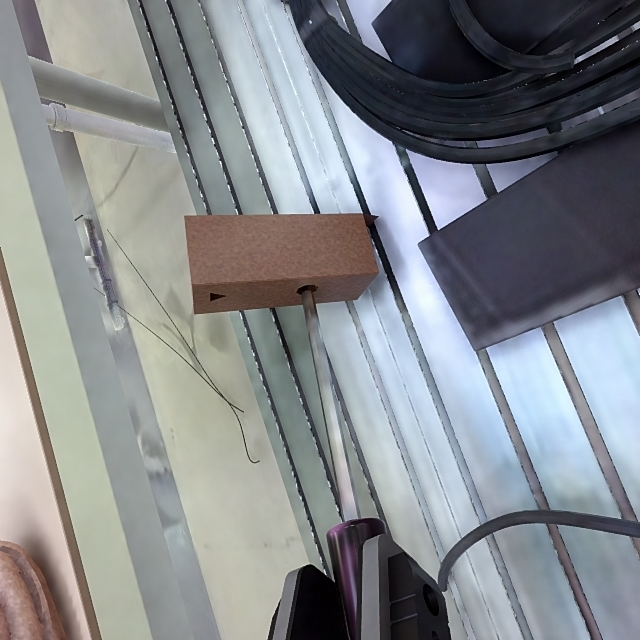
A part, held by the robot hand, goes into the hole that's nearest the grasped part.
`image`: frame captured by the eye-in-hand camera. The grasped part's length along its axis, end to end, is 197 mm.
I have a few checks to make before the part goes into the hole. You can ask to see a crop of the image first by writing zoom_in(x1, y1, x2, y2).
zoom_in(250, 250, 360, 360)
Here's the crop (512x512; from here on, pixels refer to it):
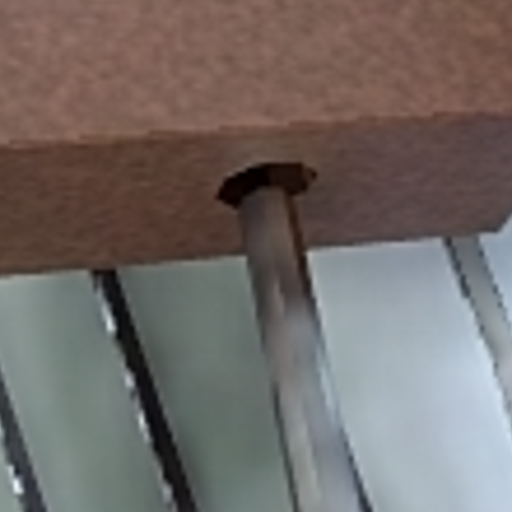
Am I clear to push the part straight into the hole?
No. Swing the part's rear end 19° away from the viewer, pivoting on its leading end. Shift the part 2.5 mm toward the viewer. Then push it straight in.
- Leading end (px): (266, 207)
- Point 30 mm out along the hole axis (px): (327, 465)
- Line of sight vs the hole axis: 66°
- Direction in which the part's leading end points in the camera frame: [-0.17, -0.77, 0.62]
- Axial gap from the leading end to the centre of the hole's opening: 1.3 mm
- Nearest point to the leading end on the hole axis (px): (269, 196)
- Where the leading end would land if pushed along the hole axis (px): (263, 195)
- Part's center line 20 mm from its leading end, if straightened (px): (305, 389)
